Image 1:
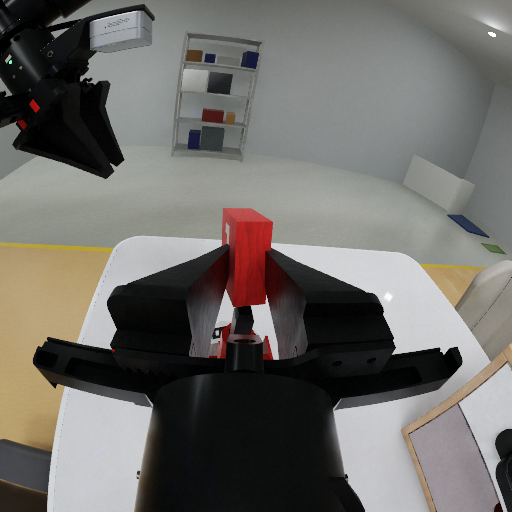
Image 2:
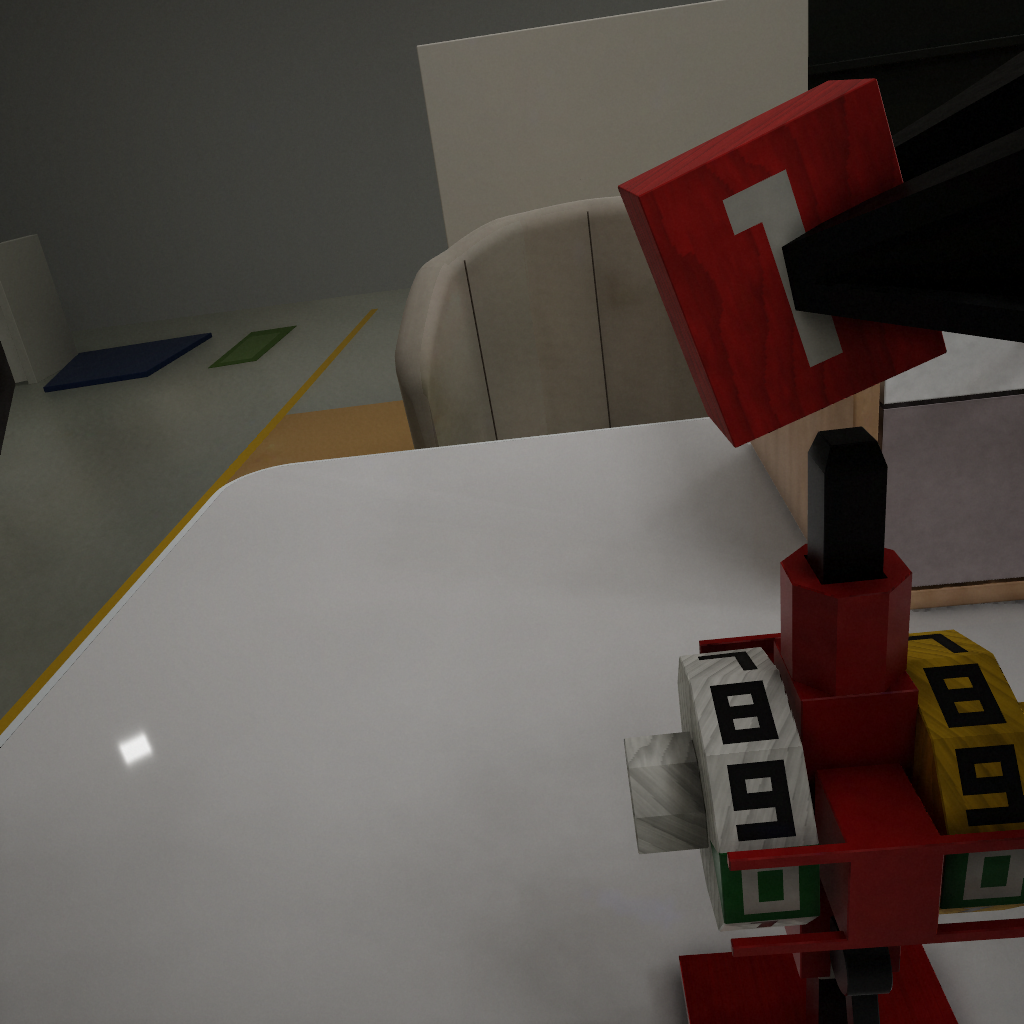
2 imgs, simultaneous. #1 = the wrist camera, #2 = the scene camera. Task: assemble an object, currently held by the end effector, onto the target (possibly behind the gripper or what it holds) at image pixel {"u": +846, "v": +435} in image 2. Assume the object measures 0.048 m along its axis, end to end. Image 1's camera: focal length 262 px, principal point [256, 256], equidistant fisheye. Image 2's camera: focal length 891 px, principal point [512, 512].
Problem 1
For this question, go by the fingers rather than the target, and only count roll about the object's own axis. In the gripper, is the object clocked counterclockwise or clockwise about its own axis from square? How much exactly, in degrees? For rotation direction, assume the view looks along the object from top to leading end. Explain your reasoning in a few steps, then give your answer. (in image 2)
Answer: Across its leading end, its midline runs from [720, 431] to [921, 339]
Square in the fingers, that would run from [716, 420] to [932, 348]
So it's rolled about 15° counterclockwise
=> counterclockwise, 15°
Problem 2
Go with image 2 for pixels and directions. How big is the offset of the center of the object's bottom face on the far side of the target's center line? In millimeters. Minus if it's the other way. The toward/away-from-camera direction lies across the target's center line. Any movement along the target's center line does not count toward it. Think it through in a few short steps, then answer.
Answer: Image 2: leading end at [819, 386], target at [846, 435]
Image 1: leading end at [241, 289], target at [245, 309]
Let g be the gap along the axis, d the offset away from image 2's camera, and s the offset to the right in image 2
s ≈ -4.9 mm
In image 2 it looks 9.3 mm out along the axis: 0.94 g + 0.35 d = 9.3
In image 1 it looks -5.2 mm across the axis (right is positive): 1.0 d + 0.01 s = -5.2
Solving: g = 11.8 mm, d = -5.2 mm
=> -5.2
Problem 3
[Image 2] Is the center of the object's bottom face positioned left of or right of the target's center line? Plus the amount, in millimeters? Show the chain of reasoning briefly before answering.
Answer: Leading end at [819, 386], target at [846, 435]
Gap along the axis ≈ 11.9 mm
Pushed straight on, it lands at [819, 445]
Its miss has a component of 26.9 px left
Scale that way ≈ 5.46 px/mm
Offset = 26.9 / 5.46 = 4.9 mm
=> left, 4.9 mm
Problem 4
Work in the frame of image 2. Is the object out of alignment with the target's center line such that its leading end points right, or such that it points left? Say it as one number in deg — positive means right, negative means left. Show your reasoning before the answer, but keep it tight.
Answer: Leading end at [819, 386]
30 mm back along its center line: [770, 237]
If it were straight, that would be at [821, 220]
The difference has a component of 49.8 px left
At about 6.05 px/mm, that's 49.8 / 6.05 = 8.2 mm
Its top leans asin(8.2 / 30) = 16° that way, so its leading end points right
=> 16
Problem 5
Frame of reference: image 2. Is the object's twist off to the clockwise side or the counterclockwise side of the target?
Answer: counterclockwise
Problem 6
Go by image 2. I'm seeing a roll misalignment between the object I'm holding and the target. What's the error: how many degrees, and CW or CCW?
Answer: 10° CCW
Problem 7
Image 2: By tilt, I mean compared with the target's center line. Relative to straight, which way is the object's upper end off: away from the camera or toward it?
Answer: Its upper end is off toward the camera.
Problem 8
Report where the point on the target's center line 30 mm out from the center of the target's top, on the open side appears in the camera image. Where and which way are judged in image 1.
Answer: [253, 275]
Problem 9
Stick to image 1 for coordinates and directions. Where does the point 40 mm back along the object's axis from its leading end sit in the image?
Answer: [244, 227]
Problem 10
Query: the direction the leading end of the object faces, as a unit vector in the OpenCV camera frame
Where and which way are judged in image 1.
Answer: [-0.07, 0.94, 0.33]
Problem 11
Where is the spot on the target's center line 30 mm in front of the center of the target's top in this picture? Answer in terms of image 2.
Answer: [849, 281]
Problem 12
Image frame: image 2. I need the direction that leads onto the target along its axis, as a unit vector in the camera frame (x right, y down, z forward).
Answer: [0.13, 0.90, 0.41]
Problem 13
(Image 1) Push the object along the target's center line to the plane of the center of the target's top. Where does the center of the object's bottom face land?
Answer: [238, 302]
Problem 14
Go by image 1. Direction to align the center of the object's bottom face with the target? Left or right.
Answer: right
